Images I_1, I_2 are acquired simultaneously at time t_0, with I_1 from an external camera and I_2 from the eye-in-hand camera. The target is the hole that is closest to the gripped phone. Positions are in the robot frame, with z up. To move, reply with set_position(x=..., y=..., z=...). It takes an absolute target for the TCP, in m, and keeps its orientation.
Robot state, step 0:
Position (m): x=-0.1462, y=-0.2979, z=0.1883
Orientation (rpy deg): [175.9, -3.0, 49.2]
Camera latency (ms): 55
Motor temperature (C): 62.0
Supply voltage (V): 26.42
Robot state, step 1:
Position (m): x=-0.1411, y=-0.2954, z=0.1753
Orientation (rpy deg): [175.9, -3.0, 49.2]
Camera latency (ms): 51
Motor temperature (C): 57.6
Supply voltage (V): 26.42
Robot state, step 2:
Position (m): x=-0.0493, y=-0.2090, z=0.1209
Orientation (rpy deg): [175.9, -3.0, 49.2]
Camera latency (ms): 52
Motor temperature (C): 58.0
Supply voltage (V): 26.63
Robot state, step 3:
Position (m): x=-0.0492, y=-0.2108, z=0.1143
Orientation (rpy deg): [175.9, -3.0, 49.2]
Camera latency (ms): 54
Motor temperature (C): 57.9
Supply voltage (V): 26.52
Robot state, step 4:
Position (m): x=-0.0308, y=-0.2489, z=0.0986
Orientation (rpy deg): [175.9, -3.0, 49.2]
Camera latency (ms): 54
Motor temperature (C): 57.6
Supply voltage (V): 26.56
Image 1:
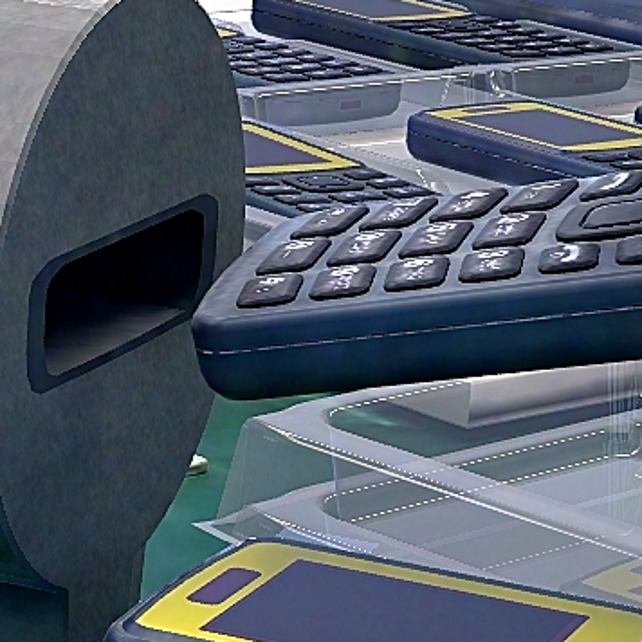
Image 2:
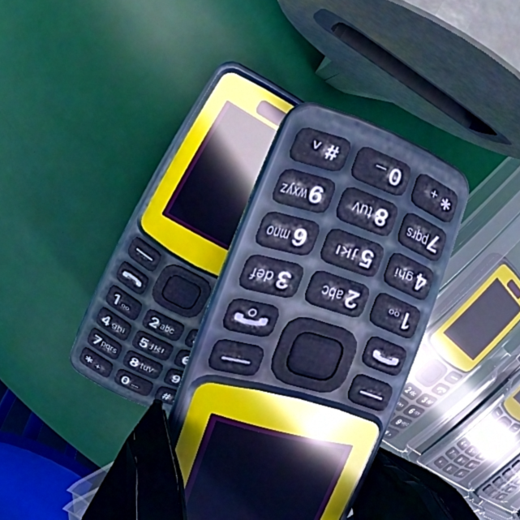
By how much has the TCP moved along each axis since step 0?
x=0.1154, y=0.0490, z=-0.0897
